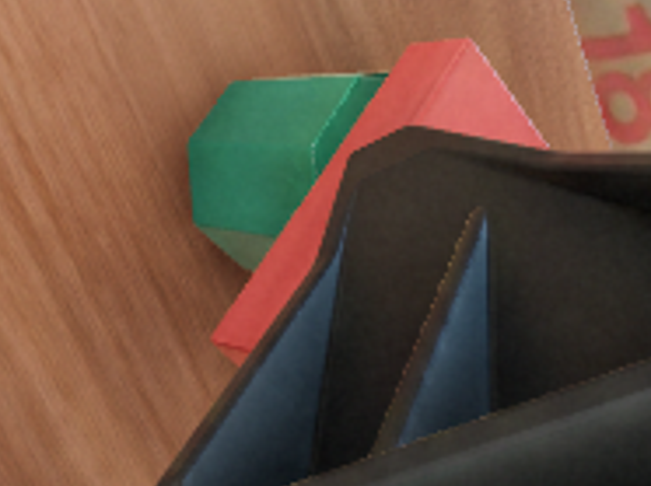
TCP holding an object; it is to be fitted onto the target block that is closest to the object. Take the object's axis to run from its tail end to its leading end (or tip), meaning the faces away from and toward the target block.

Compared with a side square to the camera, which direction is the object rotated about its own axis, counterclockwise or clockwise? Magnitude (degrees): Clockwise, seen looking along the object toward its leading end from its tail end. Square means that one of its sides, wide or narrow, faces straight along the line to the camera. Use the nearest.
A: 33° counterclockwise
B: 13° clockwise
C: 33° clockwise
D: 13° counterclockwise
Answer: C
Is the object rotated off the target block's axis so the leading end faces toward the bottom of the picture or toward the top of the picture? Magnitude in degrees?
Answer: 1° down
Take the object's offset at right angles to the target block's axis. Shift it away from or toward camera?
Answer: Away
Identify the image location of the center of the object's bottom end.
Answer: (366, 234)
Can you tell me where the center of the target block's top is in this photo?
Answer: (400, 180)
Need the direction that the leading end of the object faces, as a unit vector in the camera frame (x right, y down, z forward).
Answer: [-0.66, 0.00, 0.75]
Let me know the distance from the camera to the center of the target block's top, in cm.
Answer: 18.0 cm
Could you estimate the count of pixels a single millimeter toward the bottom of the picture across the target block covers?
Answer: 5.7
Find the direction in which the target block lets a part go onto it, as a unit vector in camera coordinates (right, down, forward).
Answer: [-0.65, -0.01, 0.76]
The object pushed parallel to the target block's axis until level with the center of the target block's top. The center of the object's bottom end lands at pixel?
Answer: (349, 231)
